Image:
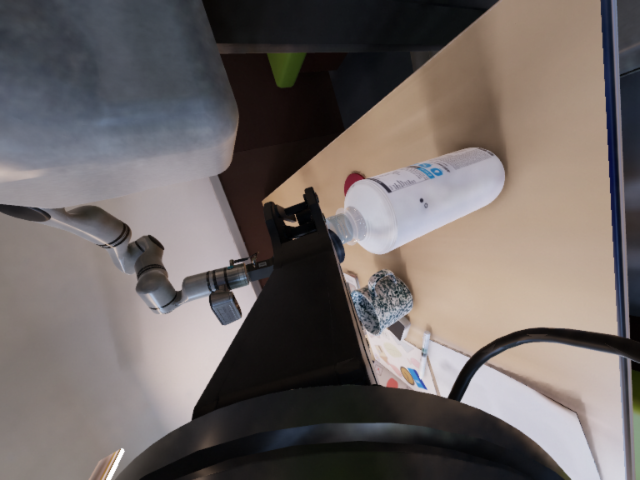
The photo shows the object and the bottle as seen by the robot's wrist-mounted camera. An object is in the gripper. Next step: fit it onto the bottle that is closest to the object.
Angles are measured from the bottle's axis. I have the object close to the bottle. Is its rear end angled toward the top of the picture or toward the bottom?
Bottom
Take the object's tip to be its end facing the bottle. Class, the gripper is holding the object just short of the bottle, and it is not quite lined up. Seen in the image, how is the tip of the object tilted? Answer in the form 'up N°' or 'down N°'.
up 5.2°
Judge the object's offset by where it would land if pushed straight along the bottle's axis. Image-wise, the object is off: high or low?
Low
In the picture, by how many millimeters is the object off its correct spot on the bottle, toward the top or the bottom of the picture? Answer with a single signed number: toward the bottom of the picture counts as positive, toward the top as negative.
+10.1 mm
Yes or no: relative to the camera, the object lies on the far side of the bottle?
No
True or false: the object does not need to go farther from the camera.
False
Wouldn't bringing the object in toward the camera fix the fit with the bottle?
No
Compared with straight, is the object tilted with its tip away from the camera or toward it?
It's tilted with its tip away from the camera.
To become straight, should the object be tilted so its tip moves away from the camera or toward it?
It should be tilted so its tip moves toward the camera.
